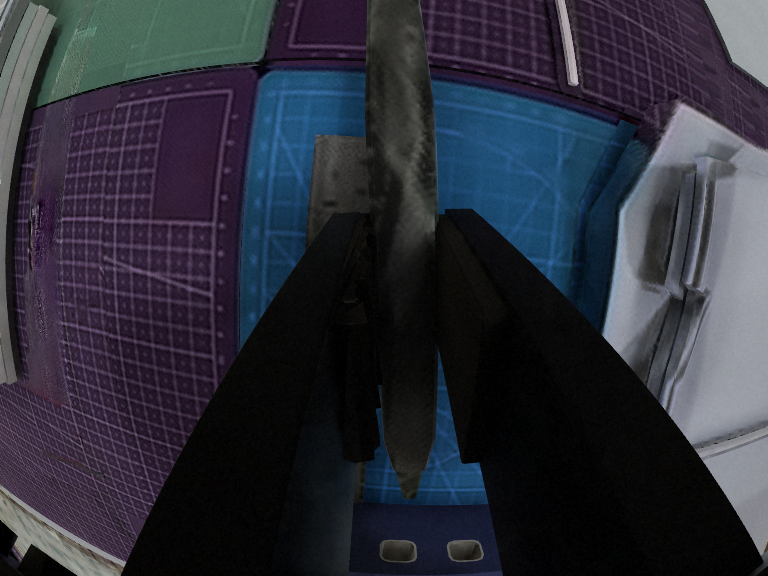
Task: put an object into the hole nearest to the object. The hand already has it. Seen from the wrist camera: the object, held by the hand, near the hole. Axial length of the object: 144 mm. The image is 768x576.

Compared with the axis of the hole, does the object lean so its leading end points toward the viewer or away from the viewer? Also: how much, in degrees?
8.7° away
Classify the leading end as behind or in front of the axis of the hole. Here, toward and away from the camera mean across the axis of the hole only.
In front
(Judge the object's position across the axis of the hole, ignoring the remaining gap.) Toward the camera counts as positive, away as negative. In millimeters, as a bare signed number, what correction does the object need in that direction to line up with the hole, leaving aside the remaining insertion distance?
-1.9
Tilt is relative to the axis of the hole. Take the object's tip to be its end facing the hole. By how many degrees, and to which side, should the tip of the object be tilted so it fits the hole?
6.4° to the left
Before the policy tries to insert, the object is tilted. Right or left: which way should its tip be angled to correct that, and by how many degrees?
Left, 6.4 degrees
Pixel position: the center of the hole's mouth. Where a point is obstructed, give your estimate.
[398, 550]
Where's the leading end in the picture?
[409, 498]
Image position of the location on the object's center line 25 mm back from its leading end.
[408, 443]
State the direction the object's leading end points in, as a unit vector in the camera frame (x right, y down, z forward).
[0.05, 0.96, 0.29]
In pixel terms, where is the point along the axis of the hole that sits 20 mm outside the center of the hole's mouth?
[404, 517]
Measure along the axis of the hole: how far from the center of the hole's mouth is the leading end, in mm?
31.7 mm
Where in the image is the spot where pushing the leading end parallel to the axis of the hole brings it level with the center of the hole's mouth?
[398, 554]
